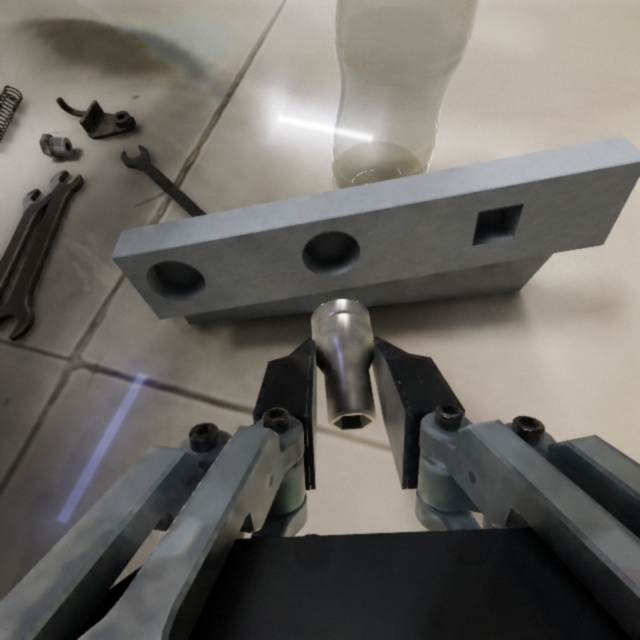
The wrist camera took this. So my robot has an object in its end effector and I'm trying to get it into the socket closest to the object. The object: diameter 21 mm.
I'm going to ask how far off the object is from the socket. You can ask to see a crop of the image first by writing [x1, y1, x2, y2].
[180, 160, 520, 500]
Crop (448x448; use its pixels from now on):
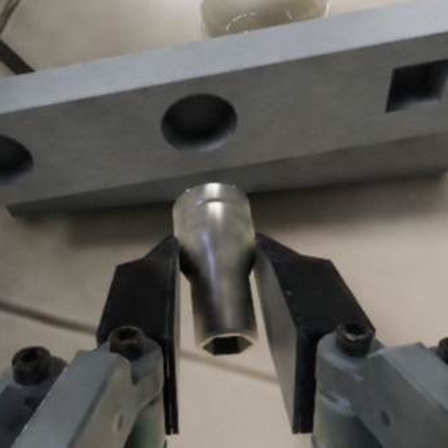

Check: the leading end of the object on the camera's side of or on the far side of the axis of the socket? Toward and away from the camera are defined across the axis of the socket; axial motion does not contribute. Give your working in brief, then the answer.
Leading end at (210, 202), socket at (199, 125)
Gap along the axis ≈ 29.1 mm
Pushed straight in, it lands at (200, 133)
Its miss has a component of 8.4 px away from the camera
Scale that way ≈ 2.41 px/mm
Offset = 8.4 / 2.41 = 3.5 mm
Final answer: far side

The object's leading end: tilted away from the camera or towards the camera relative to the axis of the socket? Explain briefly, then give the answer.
If it were straight, the object would be seen about 50° from end-on
It's seen about 52° from end-on
Its back end leans 52 - 50 = 2° away from the camera, so its leading end points towards the camera
Final answer: towards

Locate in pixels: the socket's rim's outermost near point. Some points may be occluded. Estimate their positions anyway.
(194, 94)

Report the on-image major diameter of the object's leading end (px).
72 px

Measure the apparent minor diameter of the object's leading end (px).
45 px

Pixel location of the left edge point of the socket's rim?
(161, 130)

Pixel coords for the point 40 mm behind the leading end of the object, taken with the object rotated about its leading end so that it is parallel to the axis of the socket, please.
(228, 335)
